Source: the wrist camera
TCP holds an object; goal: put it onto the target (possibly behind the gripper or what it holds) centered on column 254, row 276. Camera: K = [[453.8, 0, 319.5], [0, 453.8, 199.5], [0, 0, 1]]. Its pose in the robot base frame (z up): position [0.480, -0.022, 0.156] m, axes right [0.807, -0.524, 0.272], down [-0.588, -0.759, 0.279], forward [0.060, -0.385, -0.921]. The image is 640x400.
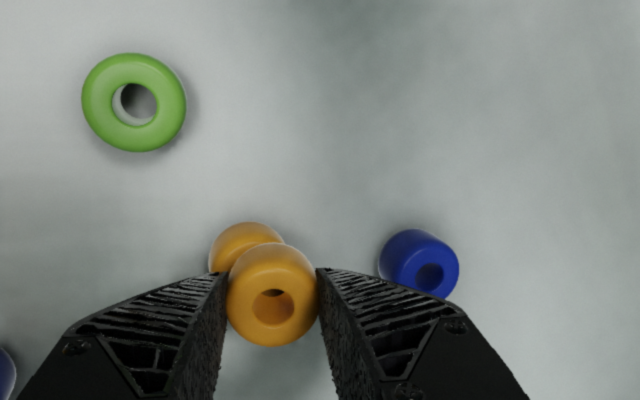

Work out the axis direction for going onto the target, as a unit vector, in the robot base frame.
[0.00, 0.00, -1.00]
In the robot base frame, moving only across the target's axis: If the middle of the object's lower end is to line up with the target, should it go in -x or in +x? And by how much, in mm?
-x, 4.5 mm
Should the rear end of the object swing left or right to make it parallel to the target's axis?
Right
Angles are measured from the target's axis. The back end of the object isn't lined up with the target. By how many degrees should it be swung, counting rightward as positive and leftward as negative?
+8.3°
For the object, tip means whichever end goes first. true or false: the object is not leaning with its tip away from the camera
false
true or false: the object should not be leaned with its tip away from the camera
true
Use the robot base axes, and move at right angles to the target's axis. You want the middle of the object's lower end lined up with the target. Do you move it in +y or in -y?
+y
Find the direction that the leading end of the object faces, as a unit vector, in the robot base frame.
[0.12, -0.11, -0.99]
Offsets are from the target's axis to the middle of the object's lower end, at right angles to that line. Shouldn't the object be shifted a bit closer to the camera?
Yes
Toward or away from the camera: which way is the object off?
Away from the camera
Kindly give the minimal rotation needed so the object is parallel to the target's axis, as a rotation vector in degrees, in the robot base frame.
[6, 7, 0]
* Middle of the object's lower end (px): [272, 279]
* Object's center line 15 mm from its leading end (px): [273, 301]
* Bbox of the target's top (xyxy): [213, 239, 292, 312]
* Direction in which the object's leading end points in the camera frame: [-0.12, -0.26, 0.96]
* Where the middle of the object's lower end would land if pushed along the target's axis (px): [270, 275]
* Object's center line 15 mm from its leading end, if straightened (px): [281, 302]
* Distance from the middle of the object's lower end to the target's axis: 5.5 mm
